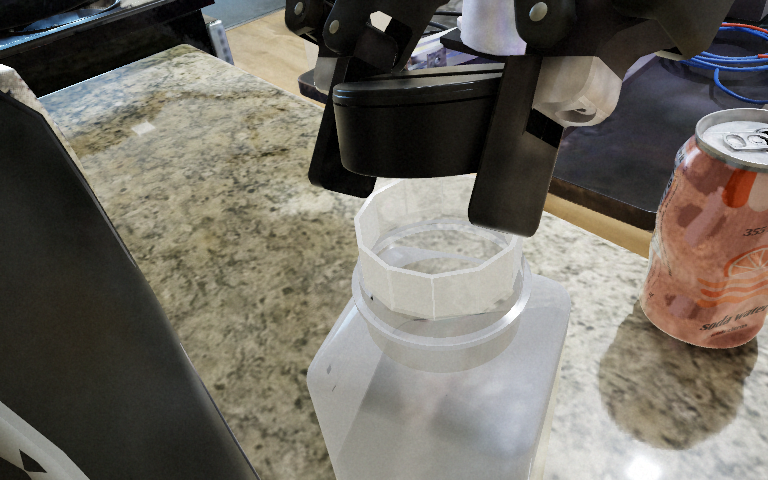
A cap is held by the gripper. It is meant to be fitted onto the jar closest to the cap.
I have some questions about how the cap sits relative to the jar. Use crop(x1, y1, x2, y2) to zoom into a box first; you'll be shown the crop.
crop(310, 80, 610, 380)
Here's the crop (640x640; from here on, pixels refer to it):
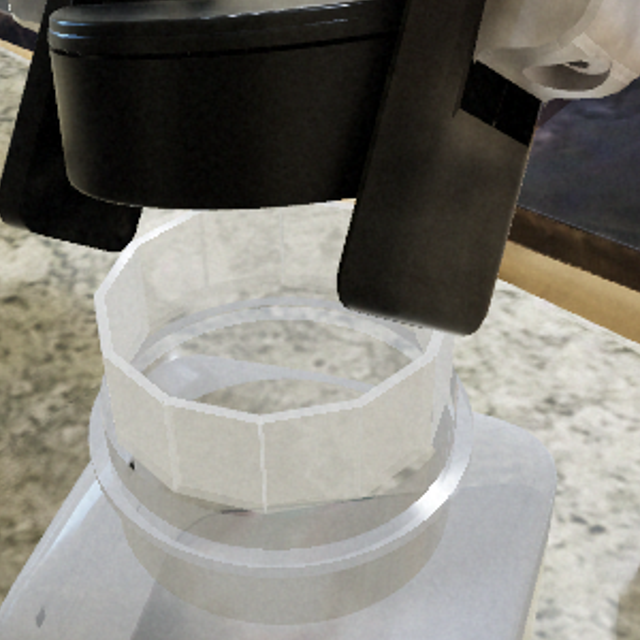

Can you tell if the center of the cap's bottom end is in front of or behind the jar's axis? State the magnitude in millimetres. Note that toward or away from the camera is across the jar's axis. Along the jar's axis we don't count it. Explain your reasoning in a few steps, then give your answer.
Lower end at (276, 156), jar at (271, 296)
Gap along the axis ≈ 16.4 mm
Pushed straight on, it lands at (281, 259)
Its miss has a component of 35.7 px away from the viewer
Scale that way ≈ 4.63 px/mm
Offset = 35.7 / 4.63 = 7.7 mm
Answer: Behind, 7.7 mm

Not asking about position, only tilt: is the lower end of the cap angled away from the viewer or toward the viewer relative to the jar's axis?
Toward

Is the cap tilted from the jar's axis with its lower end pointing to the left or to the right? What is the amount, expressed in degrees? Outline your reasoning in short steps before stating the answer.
Lower end at (276, 156)
10 mm back along its center line: (271, 76)
If it were straight, that would be at (273, 85)
The difference has a component of 2.2 px to the left
At about 8.23 px/mm, that's 2.2 / 8.23 = 0.3 mm
Its back end leans asin(0.3 / 10) = 2° that way, so its lower end points to the right
Answer: Right, 2°

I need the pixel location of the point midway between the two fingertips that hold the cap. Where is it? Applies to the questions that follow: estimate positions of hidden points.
(210, 296)

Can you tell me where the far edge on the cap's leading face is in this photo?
(275, 117)

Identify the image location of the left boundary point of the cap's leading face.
(69, 174)

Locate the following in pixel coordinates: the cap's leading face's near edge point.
(278, 210)

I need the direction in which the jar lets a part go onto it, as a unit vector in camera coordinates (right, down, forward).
[0.10, 0.76, 0.65]

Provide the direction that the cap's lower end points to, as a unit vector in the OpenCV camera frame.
[0.10, 0.93, 0.35]

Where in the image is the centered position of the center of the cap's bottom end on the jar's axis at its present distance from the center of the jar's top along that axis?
(266, 191)
